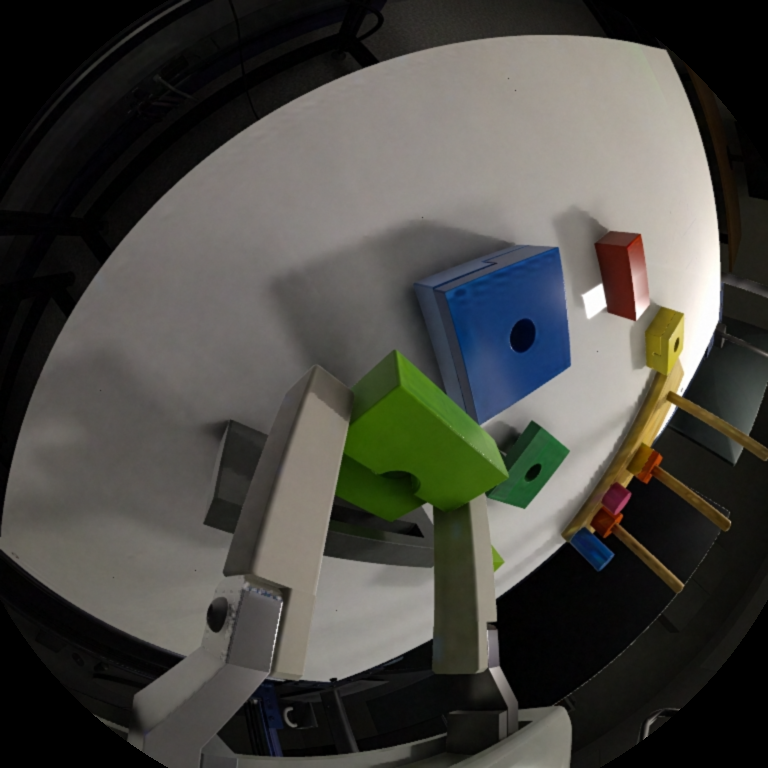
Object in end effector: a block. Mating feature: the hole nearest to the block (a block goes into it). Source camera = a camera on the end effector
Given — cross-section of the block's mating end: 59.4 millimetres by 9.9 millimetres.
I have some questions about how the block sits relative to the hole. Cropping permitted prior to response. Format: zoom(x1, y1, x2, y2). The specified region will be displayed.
zoom(90, 300, 500, 710)
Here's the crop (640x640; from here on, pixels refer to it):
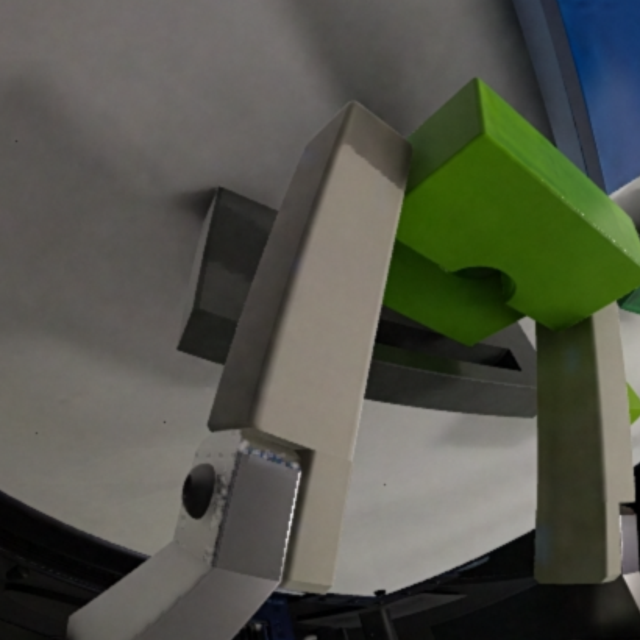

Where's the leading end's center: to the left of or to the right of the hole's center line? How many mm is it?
Left, 19.8 mm

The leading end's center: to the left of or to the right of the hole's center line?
Left

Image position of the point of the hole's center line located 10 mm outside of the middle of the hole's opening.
(461, 322)

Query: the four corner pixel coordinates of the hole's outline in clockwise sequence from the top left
(348, 309), (509, 349), (522, 371), (354, 336)

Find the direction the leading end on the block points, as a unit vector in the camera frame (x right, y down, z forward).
[-0.70, 0.60, 0.38]

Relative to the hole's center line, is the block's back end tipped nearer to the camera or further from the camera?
Nearer

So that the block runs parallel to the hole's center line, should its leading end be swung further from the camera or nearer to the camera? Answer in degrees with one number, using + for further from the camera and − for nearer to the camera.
-11

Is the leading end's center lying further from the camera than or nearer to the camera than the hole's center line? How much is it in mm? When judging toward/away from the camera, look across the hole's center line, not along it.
Nearer, 7.3 mm

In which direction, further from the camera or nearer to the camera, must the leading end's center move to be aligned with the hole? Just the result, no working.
Further

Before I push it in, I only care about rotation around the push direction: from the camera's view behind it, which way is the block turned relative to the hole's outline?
Clockwise

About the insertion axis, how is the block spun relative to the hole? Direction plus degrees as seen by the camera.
CW 6°

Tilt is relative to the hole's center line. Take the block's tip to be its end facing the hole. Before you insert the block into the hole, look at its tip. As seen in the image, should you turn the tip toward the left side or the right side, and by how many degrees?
The right side, 17 degrees

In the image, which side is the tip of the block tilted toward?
Left

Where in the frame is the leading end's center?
(393, 295)

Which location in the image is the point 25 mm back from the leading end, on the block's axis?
(457, 252)

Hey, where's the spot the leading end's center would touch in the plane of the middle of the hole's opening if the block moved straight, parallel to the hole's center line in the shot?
(379, 315)

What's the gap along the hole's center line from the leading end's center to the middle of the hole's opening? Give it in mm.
8.3 mm

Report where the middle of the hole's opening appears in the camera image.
(442, 345)

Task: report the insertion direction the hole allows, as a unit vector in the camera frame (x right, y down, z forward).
[-0.54, 0.83, 0.16]
